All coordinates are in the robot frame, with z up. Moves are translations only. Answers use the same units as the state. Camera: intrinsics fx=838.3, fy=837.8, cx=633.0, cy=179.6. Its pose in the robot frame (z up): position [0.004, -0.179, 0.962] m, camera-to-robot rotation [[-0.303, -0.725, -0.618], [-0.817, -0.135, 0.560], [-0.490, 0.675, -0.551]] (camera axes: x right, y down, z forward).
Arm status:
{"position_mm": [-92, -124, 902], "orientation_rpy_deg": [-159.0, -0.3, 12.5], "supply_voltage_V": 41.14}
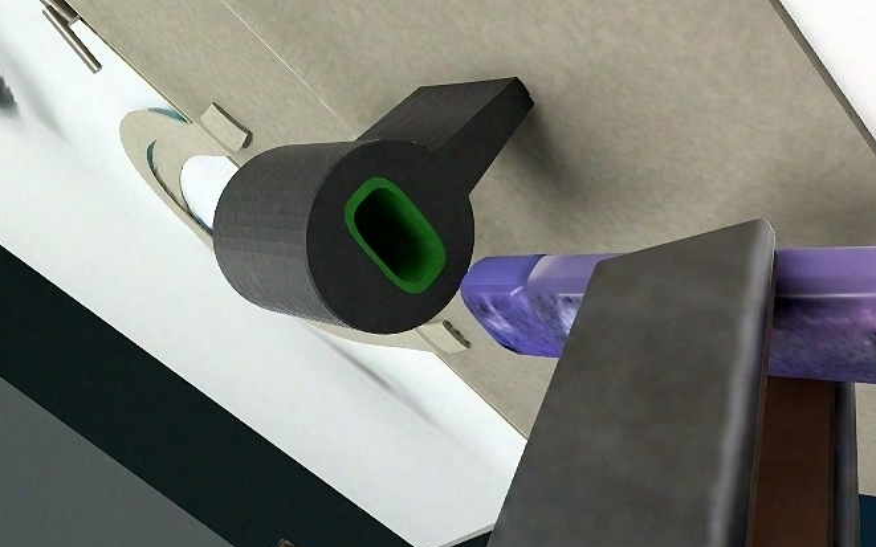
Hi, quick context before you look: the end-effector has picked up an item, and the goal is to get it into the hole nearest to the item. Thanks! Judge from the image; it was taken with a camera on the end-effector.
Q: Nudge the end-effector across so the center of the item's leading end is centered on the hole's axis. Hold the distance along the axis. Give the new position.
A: [-80, -122, 897]
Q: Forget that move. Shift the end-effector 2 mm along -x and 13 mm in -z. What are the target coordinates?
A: [-94, -124, 889]
